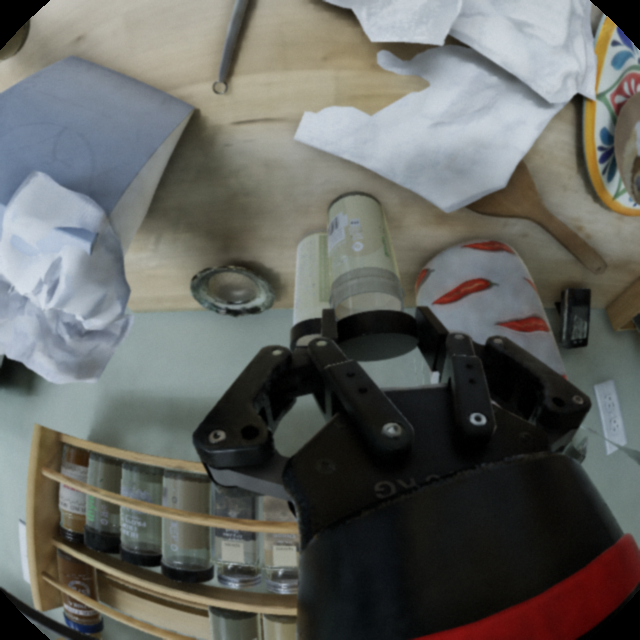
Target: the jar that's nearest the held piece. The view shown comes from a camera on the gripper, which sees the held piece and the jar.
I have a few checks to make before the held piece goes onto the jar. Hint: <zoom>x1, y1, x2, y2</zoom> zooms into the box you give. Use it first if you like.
<zoom>280, 250, 450, 420</zoom>
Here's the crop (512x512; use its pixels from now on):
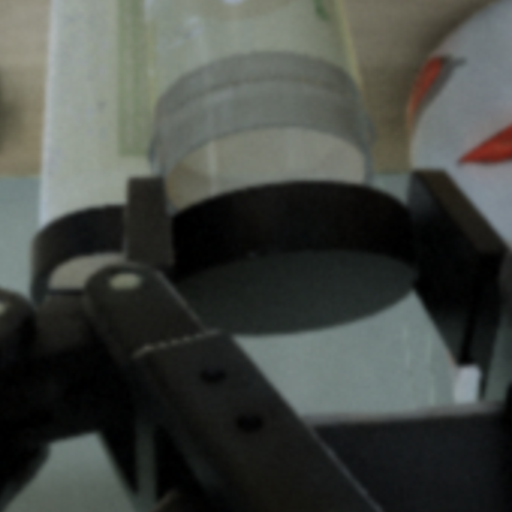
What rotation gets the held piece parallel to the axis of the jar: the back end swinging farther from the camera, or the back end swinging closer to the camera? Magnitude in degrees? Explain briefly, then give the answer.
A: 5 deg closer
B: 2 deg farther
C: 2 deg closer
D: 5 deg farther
Leading end at [282, 238]
10 mm back along its center line: [287, 285]
If it were straight, that would be at [287, 283]
The difference has a component of 1.9 px farther from the camera
At about 2.1 px/mm, that's 1.9 / 2.1 = 0.9 mm
Its back end leans asin(0.9 / 10) = 5° that way, so its leading end points closer to the camera
Answer: A
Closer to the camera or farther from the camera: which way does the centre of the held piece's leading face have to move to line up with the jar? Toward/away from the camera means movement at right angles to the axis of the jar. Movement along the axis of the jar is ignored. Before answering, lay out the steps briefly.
Leading end at [282, 238], jar at [266, 186]
Gap along the axis ≈ 14.7 mm
Pushed straight on, it lands at [274, 175]
Its miss has a component of 9.9 px closer to the camera
Scale that way ≈ 2.46 px/mm
Offset = 9.9 / 2.46 = 4.0 mm
Answer: farther
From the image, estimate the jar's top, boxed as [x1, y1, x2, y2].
[155, 121, 375, 238]
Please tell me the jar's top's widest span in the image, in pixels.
223 px
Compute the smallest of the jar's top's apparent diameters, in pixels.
115 px
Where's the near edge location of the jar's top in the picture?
[258, 123]
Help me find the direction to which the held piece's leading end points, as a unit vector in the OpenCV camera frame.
[-0.03, -0.91, 0.42]
